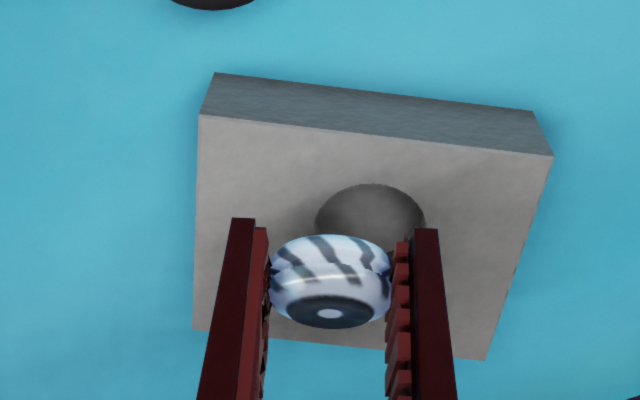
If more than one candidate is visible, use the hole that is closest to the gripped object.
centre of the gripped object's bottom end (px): (332, 252)
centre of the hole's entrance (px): (369, 231)
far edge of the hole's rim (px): (369, 275)
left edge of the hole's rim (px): (313, 232)
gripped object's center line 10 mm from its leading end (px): (330, 303)
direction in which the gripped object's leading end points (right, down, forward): [0.04, -0.86, 0.50]
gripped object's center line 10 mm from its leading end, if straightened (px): (331, 287)
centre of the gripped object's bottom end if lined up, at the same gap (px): (372, 289)

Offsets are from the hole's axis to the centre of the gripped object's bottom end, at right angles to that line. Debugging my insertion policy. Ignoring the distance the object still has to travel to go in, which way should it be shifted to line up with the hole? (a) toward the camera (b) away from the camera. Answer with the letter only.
b

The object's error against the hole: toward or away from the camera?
Toward

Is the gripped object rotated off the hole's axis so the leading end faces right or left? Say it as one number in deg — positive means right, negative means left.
2

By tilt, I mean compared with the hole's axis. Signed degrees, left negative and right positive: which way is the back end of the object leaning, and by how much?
-2°

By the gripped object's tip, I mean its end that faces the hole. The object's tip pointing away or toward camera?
toward

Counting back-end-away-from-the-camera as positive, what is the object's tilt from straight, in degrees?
27 degrees

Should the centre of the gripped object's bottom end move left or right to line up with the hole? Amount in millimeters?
7 mm right
